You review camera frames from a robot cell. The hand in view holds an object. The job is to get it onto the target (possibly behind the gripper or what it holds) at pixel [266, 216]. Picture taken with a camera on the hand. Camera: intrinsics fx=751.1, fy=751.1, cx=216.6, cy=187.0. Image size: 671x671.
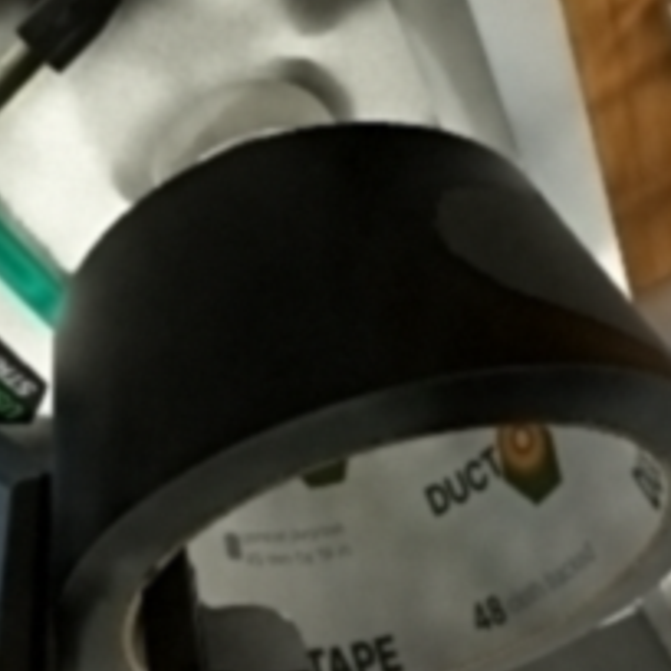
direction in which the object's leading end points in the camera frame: [-0.17, -0.62, 0.77]
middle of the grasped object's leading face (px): (311, 329)
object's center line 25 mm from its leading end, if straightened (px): (353, 442)

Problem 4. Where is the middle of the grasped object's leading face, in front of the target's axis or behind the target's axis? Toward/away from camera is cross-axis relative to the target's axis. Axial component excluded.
in front
